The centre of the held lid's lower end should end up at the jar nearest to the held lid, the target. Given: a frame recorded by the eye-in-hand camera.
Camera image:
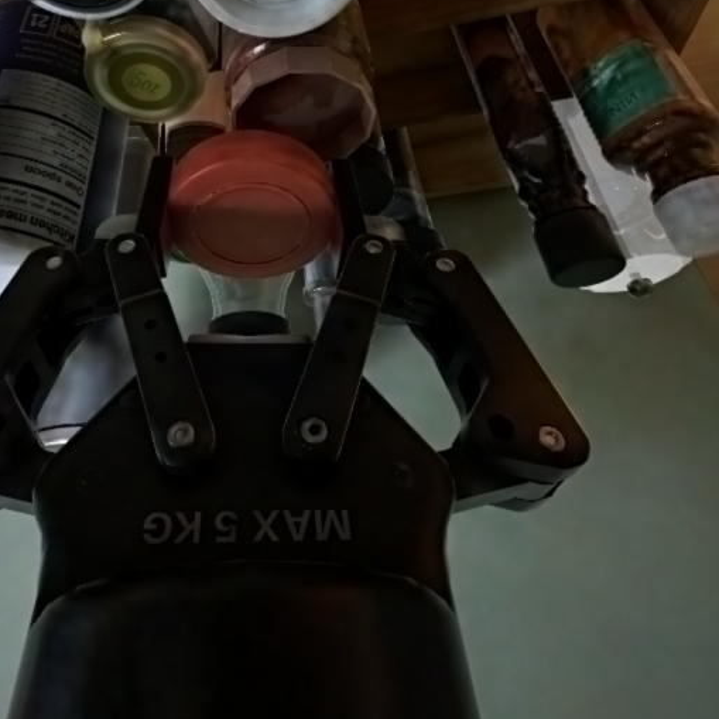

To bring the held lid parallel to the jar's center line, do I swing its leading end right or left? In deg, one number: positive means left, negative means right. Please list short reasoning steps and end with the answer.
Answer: Leading end at [251, 195]
10 mm back along its center line: [251, 216]
If it were straight, that would be at [251, 220]
The difference has a component of 0.2 px right
At about 3.04 px/mm, that's 0.2 / 3.04 = 0.1 mm
Its tail end leans asin(0.1 / 10) = 1° that way, so its leading end points left
Answer: -1
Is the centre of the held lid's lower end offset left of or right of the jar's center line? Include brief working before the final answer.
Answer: Leading end at [251, 195], jar at [302, 125]
Gap along the axis ≈ 17.7 mm
Pushed straight on, it lands at [250, 155]
Its miss has a component of 53.8 px left
Scale that way ≈ 2.87 px/mm
Offset = 53.8 / 2.87 = 18.7 mm
Answer: Left
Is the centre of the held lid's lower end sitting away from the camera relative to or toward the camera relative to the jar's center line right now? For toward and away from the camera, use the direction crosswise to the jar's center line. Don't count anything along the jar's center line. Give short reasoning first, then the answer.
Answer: Leading end at [251, 195], jar at [302, 125]
Gap along the axis ≈ 17.7 mm
Pushed straight on, it lands at [250, 155]
Its miss has a component of 27.5 px away from the camera
Scale that way ≈ 1.92 px/mm
Offset = 27.5 / 1.92 = 14.3 mm
Answer: Away
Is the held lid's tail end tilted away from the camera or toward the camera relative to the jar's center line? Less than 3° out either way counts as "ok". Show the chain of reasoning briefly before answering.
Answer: Leading end at [251, 195]
10 mm back along its center line: [251, 216]
If it were straight, that would be at [251, 220]
The difference has a component of 3.5 px toward the camera
At about 1.68 px/mm, that's 3.5 / 1.68 = 2.1 mm
Its tail end leans asin(2.1 / 10) = 12° that way, so its leading end points away from the camera
Answer: Toward
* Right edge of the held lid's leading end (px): [332, 190]
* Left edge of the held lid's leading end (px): [170, 201]
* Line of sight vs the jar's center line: 47°
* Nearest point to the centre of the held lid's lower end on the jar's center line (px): [306, 166]
